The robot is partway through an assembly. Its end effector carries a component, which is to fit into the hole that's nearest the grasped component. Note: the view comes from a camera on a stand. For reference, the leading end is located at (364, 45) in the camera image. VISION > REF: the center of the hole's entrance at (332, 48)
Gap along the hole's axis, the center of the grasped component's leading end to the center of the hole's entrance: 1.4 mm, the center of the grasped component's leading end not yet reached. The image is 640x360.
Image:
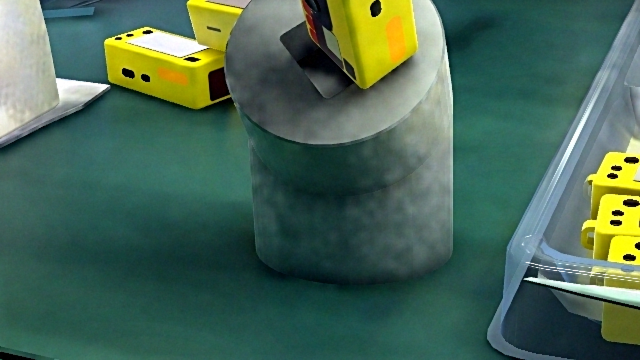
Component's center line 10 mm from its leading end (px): (359, 24)
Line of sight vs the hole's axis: 35°
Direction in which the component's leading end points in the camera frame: [0.15, 0.48, 0.87]
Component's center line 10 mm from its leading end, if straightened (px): (359, 24)
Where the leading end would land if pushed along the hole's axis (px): (364, 48)
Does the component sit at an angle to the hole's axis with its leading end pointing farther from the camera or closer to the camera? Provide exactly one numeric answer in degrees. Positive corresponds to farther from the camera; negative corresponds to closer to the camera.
0
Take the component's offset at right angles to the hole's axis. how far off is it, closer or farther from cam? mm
closer, 3 mm
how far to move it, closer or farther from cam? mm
farther, 3 mm
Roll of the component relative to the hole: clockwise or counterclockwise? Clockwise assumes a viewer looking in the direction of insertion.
Counterclockwise
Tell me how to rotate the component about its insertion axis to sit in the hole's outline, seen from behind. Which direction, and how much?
Clockwise, 6 degrees
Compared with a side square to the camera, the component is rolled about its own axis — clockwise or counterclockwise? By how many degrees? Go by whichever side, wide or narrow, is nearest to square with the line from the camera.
29° counterclockwise
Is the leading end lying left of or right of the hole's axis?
Right
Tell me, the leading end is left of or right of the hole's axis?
Right
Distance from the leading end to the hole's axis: 9 mm
